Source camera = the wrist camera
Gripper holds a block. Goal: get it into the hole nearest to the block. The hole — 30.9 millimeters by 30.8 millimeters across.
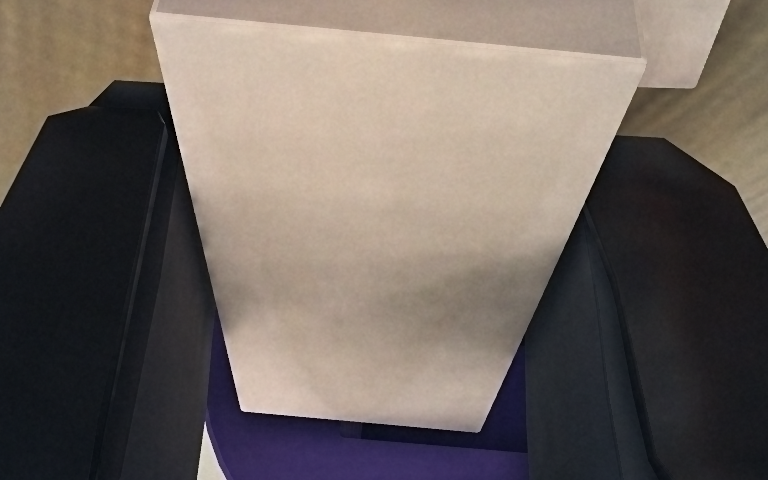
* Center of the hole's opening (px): (467,336)
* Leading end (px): (370,316)
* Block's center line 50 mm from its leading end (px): (398,23)
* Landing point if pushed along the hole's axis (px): (371,332)
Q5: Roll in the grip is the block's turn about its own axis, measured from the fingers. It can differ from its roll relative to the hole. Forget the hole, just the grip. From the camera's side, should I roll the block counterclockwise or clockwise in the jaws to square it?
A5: counterclockwise
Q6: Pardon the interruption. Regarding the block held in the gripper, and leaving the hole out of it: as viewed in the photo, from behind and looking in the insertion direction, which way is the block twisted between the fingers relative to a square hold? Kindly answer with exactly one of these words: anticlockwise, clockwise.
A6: clockwise
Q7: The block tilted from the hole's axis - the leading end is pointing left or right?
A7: Left
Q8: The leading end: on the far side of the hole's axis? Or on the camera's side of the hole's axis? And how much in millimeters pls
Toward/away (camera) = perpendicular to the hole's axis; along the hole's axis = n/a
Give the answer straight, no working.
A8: 0 mm
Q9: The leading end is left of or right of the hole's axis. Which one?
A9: Left
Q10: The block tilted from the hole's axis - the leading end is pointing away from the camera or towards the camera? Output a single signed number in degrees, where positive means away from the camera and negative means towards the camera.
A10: 0
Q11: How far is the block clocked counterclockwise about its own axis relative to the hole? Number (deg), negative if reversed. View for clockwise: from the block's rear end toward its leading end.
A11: 1
